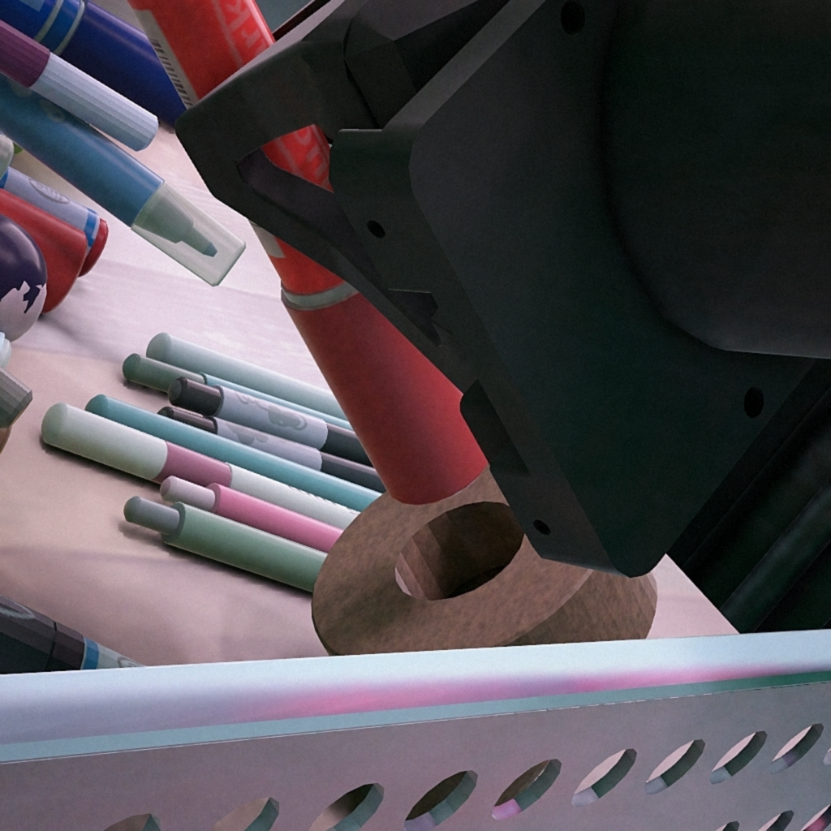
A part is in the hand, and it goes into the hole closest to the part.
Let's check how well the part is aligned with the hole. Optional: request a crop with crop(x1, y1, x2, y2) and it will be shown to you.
crop(210, 180, 700, 670)
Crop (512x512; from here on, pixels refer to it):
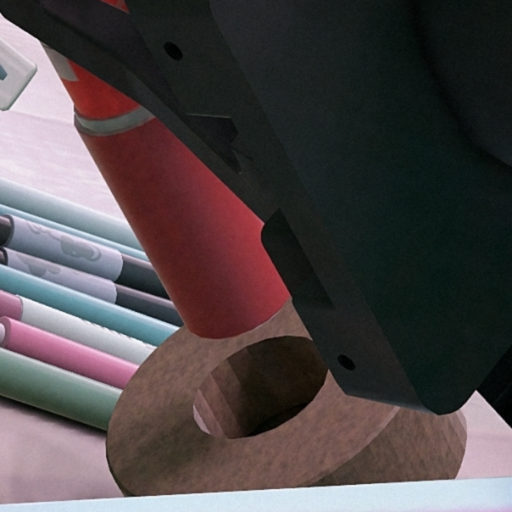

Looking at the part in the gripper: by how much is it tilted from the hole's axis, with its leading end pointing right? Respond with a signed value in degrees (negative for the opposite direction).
-0.2

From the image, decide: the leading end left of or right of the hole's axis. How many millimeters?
right, 4 mm
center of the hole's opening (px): (260, 386)
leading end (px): (241, 301)
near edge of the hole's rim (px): (281, 425)
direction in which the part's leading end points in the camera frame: [0.40, 0.74, 0.54]
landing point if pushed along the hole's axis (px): (282, 377)
